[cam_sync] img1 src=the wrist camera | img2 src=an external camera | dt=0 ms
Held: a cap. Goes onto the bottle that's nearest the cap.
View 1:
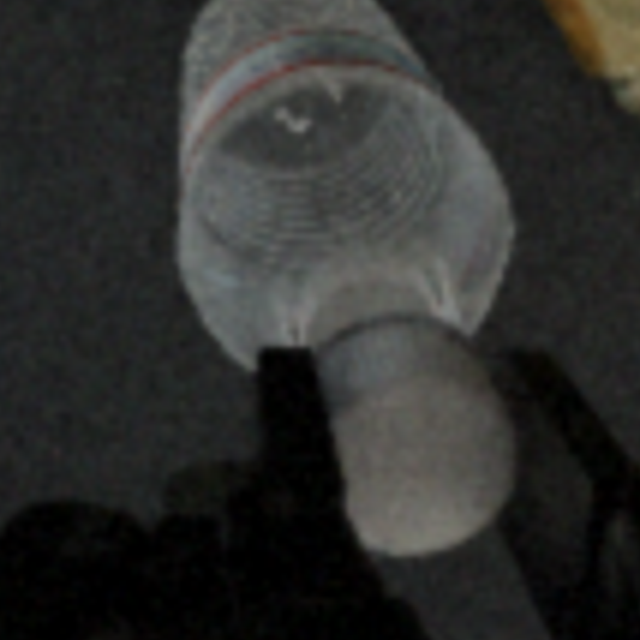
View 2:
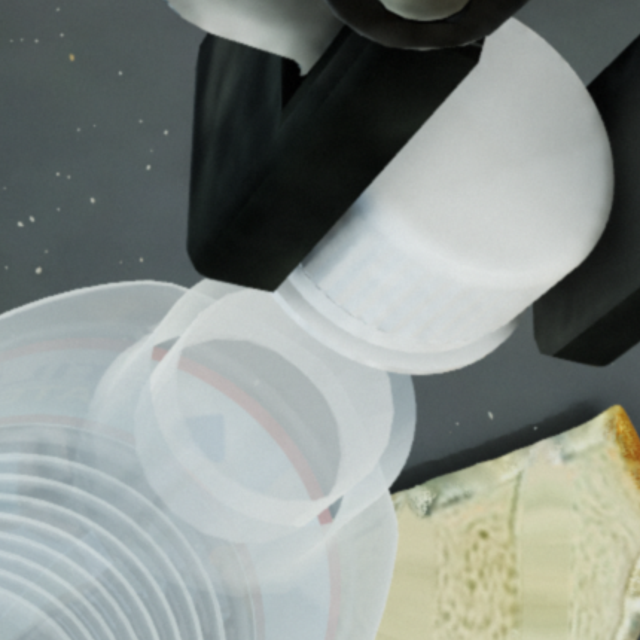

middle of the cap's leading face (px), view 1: (392, 405)
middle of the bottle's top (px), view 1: (375, 345)
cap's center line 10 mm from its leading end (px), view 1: (405, 442)
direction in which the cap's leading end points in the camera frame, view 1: [0.01, -0.35, 0.94]
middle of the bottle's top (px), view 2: (287, 392)
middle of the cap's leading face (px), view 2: (388, 224)
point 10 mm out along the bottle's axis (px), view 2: (326, 354)
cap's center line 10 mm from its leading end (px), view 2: (441, 169)
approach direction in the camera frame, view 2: [-0.48, 0.35, 0.80]
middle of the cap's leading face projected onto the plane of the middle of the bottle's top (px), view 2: (272, 347)
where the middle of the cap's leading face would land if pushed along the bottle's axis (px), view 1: (365, 319)
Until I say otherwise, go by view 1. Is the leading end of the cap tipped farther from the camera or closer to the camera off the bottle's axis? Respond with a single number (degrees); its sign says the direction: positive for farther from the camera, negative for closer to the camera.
0
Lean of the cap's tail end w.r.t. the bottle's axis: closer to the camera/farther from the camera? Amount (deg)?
0 degrees
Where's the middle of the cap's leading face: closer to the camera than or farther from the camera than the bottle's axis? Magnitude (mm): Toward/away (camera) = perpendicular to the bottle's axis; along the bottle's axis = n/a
4.7 mm closer
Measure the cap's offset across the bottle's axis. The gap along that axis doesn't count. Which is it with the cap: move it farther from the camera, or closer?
Move it farther from the camera, 4.7 mm.
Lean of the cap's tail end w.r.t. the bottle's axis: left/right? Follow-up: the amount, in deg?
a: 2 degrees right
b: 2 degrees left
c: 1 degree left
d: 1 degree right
a
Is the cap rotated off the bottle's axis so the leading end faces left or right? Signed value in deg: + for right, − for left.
-2
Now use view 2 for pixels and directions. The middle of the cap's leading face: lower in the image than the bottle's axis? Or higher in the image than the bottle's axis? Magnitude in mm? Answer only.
4.3 mm higher
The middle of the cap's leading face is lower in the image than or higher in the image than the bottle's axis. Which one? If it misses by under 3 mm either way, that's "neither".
higher
